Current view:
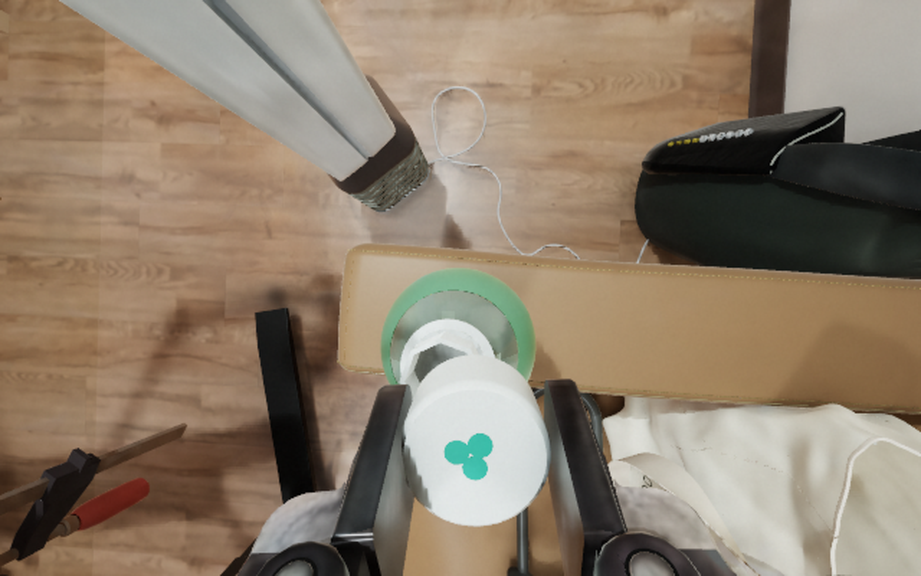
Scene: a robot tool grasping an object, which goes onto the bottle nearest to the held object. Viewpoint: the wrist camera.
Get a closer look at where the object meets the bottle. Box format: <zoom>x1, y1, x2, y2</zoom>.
<zoom>400, 280, 630, 510</zoom>
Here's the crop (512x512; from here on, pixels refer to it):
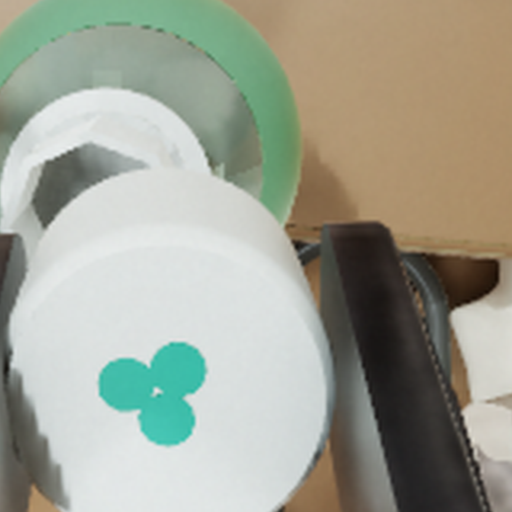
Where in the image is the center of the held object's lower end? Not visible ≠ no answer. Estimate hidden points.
(165, 304)
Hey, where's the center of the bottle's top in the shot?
(91, 224)
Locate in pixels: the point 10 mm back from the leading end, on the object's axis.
(165, 349)
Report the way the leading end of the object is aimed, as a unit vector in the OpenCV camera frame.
[0.03, -0.12, 0.99]
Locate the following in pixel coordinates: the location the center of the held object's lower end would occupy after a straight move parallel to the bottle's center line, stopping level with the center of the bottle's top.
(168, 250)
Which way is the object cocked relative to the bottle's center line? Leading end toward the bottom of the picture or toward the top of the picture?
Up
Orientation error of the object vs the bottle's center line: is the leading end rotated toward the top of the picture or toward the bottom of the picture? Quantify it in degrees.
6 deg up
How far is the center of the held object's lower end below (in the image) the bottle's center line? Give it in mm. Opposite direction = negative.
3.3
